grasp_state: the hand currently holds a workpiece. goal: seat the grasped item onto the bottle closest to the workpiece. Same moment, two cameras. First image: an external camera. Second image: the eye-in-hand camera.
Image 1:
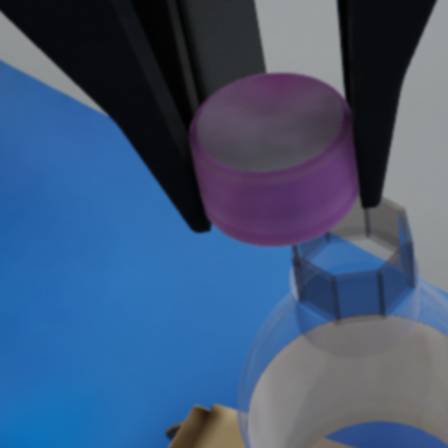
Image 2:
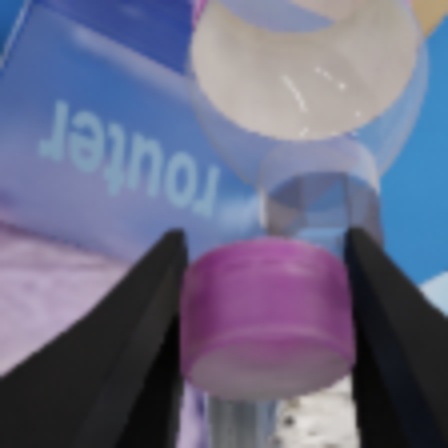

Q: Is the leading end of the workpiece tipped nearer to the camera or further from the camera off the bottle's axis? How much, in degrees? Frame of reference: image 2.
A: nearer, 2 degrees
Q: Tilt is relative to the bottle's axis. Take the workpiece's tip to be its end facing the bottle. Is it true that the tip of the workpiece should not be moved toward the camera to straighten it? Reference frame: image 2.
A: Yes
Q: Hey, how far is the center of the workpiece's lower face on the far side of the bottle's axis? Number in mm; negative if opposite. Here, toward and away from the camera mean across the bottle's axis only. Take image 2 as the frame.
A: -6.4
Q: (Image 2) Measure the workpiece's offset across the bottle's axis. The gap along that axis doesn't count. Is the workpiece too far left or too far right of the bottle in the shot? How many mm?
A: Left, 11.6 mm
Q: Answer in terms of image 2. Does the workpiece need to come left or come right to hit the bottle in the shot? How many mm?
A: Right, 11.6 mm
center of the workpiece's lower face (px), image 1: [281, 187]
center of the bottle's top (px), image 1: [349, 232]
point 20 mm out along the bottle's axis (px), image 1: [341, 154]
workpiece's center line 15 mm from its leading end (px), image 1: [271, 128]
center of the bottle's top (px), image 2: [325, 259]
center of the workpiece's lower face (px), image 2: [265, 283]
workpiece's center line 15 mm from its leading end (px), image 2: [268, 361]
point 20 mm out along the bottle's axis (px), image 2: [335, 352]
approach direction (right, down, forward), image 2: [-0.07, -0.76, 0.64]
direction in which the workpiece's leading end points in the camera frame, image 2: [-0.07, -0.79, 0.61]
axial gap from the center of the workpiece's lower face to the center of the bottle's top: 8.6 mm
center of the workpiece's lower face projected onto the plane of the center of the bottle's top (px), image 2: [264, 244]
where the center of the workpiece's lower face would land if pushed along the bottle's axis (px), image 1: [286, 219]
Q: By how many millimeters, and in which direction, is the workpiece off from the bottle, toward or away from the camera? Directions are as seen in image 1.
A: 6.0 mm away from the camera
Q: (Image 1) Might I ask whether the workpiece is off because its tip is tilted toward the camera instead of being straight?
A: No
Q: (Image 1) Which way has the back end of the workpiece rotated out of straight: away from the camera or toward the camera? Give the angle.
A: Toward the camera, 2°
